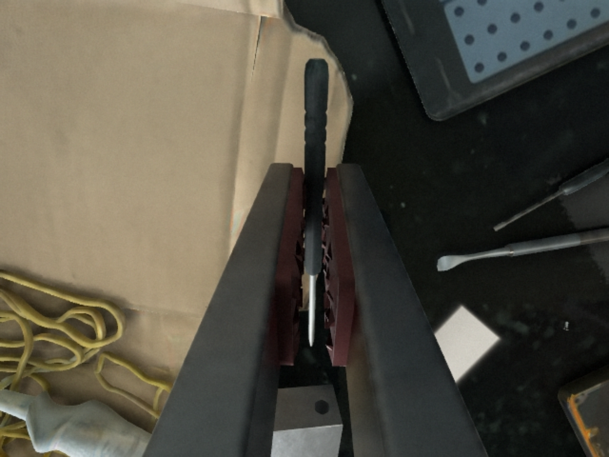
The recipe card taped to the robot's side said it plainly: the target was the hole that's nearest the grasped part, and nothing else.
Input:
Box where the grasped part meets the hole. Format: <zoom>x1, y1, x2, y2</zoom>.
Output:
<zoom>220, 220, 420, 420</zoom>
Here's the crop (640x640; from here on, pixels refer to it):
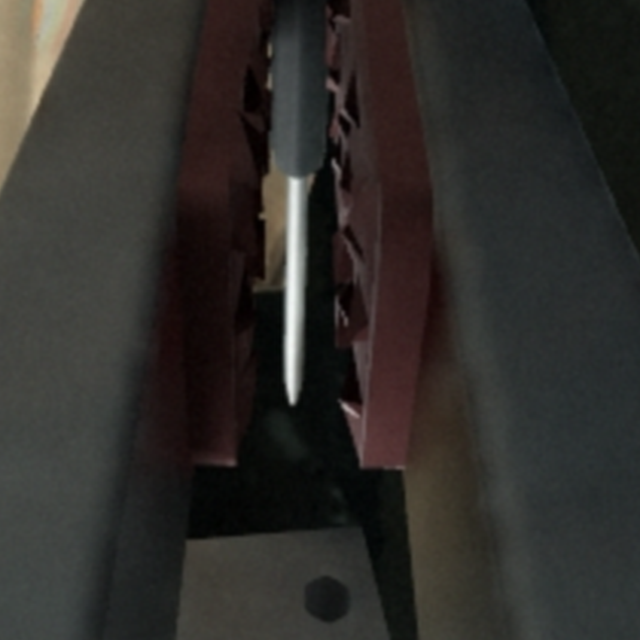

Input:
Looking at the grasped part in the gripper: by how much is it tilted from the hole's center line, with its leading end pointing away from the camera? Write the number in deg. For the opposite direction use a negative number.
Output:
+9

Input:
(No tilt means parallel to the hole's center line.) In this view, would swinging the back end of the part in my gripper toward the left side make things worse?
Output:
Yes

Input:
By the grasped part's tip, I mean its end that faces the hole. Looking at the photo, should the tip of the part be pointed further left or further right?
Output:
It should be pointed further left.

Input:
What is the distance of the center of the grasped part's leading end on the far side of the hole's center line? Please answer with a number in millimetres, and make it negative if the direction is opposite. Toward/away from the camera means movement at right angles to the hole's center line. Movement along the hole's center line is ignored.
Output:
+3.6

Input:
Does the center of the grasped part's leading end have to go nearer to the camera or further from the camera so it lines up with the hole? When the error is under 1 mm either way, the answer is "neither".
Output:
Nearer
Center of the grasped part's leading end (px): (293, 400)
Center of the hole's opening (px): (327, 598)
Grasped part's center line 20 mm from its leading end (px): (295, 264)
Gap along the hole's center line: 24.8 mm
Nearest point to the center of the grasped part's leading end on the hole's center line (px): (346, 435)
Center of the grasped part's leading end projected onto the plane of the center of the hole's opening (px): (279, 561)
